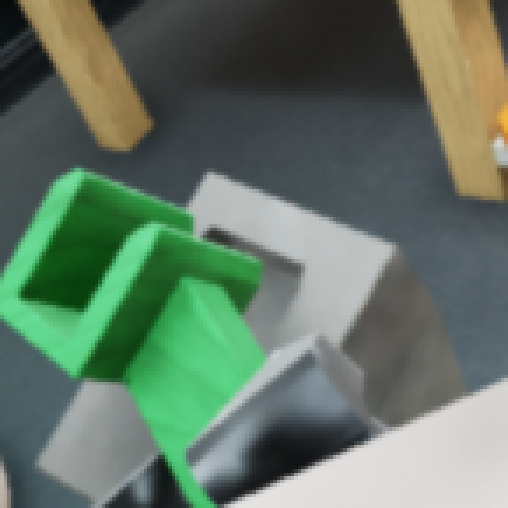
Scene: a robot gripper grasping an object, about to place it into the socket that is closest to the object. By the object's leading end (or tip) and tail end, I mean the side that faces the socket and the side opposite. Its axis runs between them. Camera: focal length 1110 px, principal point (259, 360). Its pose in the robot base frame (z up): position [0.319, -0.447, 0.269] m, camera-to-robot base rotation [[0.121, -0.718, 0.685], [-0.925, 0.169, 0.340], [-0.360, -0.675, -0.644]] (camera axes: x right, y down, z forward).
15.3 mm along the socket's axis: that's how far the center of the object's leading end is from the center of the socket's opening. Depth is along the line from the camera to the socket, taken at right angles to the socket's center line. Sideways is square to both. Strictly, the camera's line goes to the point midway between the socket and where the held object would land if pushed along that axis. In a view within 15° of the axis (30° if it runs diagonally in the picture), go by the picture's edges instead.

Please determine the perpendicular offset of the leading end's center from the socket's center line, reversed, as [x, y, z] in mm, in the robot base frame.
[3.1, 1.1, 1.4]
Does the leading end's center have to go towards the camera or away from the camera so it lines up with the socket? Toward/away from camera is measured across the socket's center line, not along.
away
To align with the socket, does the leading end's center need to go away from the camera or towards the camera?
away
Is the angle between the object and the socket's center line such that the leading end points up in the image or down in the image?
up
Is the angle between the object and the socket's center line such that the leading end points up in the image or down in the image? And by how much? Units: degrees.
13° up
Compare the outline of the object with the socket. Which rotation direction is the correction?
Counterclockwise
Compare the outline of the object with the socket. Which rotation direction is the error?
Clockwise
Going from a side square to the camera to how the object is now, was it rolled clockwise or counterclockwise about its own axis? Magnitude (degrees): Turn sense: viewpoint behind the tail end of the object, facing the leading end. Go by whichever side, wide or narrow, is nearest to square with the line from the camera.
20° clockwise
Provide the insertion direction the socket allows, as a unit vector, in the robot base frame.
[0.40, 0.00, -0.91]
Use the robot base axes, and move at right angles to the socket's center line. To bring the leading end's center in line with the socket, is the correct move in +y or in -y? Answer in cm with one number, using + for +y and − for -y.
+0.11
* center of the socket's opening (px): (217, 313)
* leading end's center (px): (190, 300)
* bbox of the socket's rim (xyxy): [126, 222, 311, 411]
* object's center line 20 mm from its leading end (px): (135, 286)
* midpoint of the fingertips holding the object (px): (232, 408)
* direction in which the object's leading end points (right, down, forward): [0.45, 0.08, 0.89]
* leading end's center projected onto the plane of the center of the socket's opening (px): (222, 327)
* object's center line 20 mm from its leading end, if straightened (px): (143, 258)
